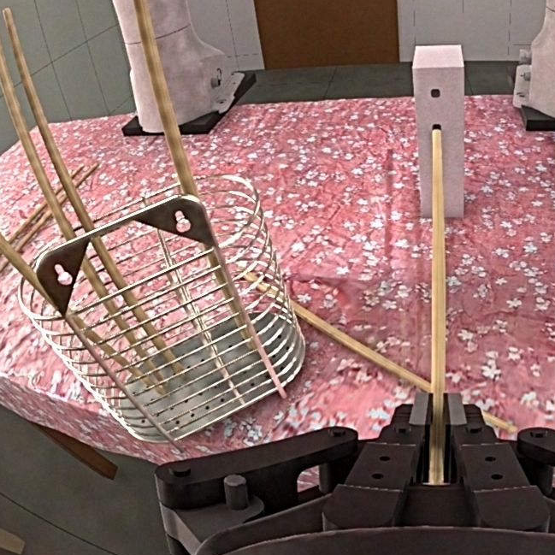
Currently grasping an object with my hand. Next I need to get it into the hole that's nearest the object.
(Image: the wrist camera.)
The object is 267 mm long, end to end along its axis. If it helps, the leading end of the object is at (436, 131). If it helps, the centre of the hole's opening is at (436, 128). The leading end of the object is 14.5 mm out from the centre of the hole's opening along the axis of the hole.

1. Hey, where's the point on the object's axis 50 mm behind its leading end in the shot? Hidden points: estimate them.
(437, 164)

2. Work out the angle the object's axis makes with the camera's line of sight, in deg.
28°

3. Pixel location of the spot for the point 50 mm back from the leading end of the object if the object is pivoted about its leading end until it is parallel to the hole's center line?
(436, 165)

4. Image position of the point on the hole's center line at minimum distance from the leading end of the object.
(436, 136)

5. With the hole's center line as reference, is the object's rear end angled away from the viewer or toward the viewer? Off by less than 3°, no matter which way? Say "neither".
neither

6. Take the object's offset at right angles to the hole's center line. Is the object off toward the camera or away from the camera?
toward the camera

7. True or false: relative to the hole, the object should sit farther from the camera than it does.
True

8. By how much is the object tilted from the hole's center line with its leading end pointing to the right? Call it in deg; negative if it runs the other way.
-1

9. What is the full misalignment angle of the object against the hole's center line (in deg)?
1°
